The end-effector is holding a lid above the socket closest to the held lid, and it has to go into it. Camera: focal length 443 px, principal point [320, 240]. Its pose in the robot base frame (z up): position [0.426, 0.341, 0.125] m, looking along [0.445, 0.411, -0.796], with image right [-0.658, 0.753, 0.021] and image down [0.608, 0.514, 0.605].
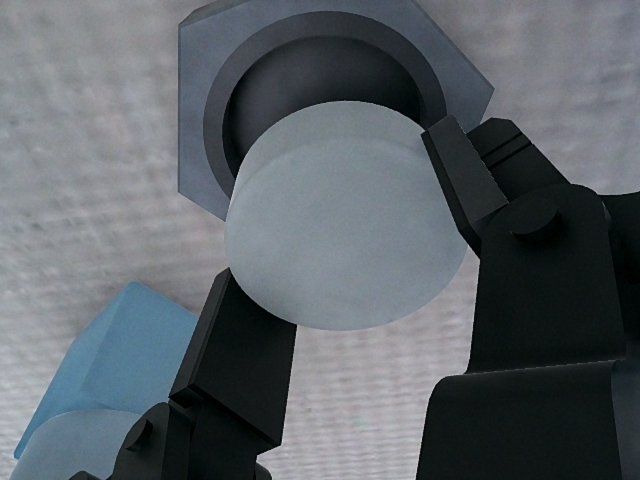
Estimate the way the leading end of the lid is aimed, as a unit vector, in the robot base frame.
[-0.01, -0.01, -1.00]
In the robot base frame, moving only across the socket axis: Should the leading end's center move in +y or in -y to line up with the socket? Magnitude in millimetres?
-y, 7 mm
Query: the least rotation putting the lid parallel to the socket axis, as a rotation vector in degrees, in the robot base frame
[0, -1, 0]
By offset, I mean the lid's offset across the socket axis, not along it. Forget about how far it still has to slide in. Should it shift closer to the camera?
Yes
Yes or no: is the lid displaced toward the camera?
No
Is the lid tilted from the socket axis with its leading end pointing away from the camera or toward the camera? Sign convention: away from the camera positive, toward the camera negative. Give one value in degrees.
-1
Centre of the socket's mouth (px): [325, 144]
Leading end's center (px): [341, 203]
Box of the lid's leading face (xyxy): [235, 99, 448, 281]
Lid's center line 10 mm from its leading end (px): [344, 228]
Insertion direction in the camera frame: [-0.02, -0.61, 0.80]
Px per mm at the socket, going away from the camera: 3.5
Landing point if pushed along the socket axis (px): [337, 167]
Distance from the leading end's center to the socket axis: 7 mm
